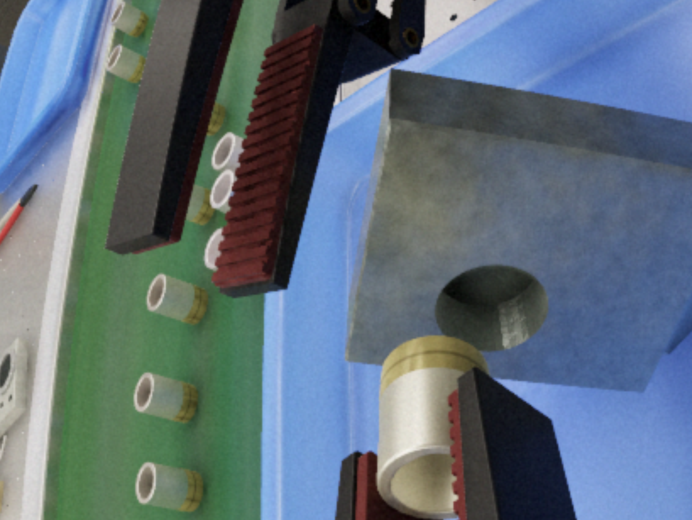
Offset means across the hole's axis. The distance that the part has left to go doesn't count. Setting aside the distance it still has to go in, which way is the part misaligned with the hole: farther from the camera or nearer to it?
Nearer

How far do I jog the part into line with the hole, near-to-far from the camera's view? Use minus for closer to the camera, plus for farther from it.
+7.1 mm

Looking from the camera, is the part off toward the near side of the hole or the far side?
Near side

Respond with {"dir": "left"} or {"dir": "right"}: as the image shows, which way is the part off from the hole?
{"dir": "left"}

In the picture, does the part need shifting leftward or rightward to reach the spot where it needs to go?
It needs shifting rightward.
